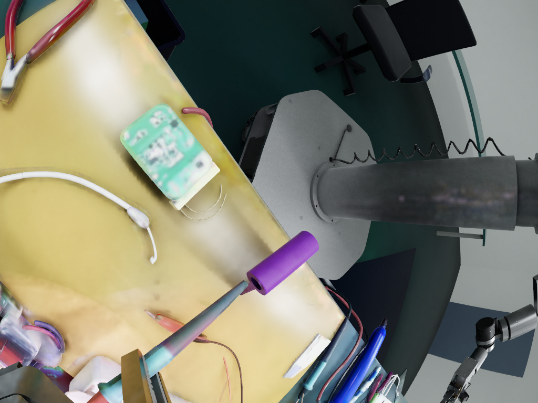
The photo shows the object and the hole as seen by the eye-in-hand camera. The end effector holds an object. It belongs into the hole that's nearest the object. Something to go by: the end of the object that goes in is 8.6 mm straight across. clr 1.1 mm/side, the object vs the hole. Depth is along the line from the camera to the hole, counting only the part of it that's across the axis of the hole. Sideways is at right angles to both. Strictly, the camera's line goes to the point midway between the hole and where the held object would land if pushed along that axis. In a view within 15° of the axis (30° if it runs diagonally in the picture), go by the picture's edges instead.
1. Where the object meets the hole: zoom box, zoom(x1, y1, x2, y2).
zoom(190, 250, 290, 350)
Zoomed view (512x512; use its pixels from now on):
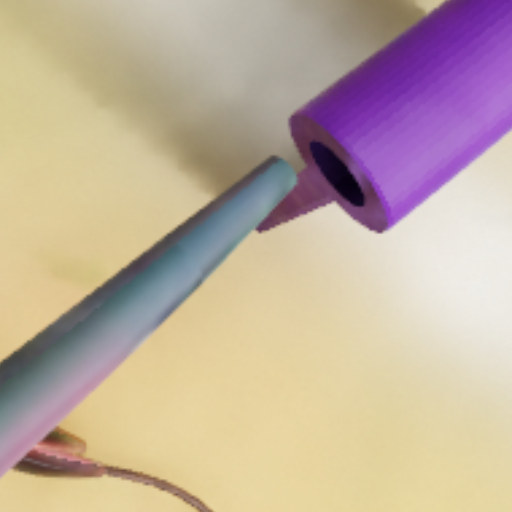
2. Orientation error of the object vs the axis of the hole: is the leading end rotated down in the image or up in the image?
up
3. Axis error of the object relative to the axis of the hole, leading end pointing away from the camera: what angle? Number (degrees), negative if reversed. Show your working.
If it were straight, the object would be seen about 75° from end-on
It's seen about 62° from end-on
Its back end leans 75 - 62 = 13° towards the camera, so its leading end points away from the camera
So: 13
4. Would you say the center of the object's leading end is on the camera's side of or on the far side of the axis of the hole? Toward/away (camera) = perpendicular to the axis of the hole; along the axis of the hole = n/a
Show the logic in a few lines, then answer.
Leading end at (282, 170), hole at (337, 174)
Gap along the axis ≈ 4.1 mm
Pushed straight in, it lands at (305, 153)
Its miss has a component of 11.8 px away from the camera
Scale that way ≈ 2.1 px/mm
Offset = 11.8 / 2.1 = 5.6 mm
So: far side
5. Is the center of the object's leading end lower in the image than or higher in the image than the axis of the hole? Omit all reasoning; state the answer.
higher
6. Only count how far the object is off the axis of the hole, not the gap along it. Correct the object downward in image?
Yes
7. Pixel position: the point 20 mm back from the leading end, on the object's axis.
(180, 262)
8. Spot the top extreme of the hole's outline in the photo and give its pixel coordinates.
(311, 140)
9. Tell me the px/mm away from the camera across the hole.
2.2
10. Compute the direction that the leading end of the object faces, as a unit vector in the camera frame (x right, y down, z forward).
[0.59, -0.40, 0.71]
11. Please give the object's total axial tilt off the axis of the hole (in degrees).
15
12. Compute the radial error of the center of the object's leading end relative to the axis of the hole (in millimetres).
7.3
